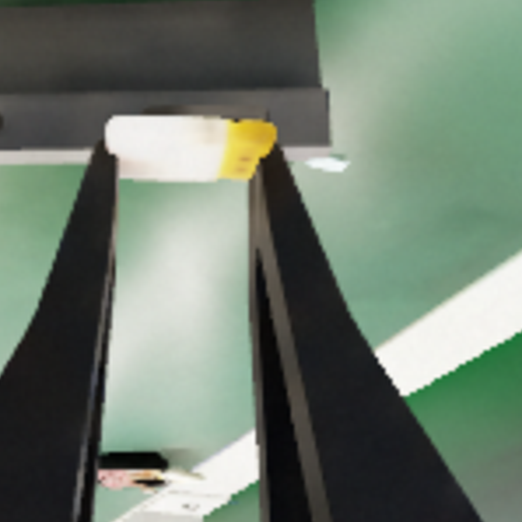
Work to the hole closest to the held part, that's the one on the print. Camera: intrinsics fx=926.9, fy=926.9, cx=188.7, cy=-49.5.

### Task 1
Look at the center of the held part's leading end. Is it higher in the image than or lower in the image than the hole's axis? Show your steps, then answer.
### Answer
Leading end at (184, 171), hole at (204, 119)
Gap along the axis ≈ 31.5 mm
Pushed straight in, it lands at (198, 194)
Its miss has a component of 75.2 px down in the image
Scale that way ≈ 5.24 px/mm
Offset = 75.2 / 5.24 = 14.4 mm
Answer: lower

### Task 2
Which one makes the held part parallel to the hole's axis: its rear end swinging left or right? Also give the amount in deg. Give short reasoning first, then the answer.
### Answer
Leading end at (184, 171)
20 mm back along its center line: (191, 130)
If it were straight, that would be at (172, 152)
The difference has a component of 18.7 px right
At about 7.14 px/mm, that's 18.7 / 7.14 = 2.6 mm
Its rear end leans asin(2.6 / 20) = 7° that way, so its leading end points left
Answer: left, 7°

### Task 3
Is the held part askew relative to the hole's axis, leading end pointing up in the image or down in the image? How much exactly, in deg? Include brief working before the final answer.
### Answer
Leading end at (184, 171)
20 mm back along its center line: (191, 130)
If it were straight, that would be at (172, 152)
The difference has a component of 21.7 px up in the image
At about 7.21 px/mm, that's 21.7 / 7.21 = 3.0 mm
Its rear end leans asin(3.0 / 20) = 9° that way, so its leading end points down in the image
Answer: down, 9°

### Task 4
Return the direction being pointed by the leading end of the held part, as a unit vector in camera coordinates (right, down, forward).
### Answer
[-0.05, 0.49, 0.87]
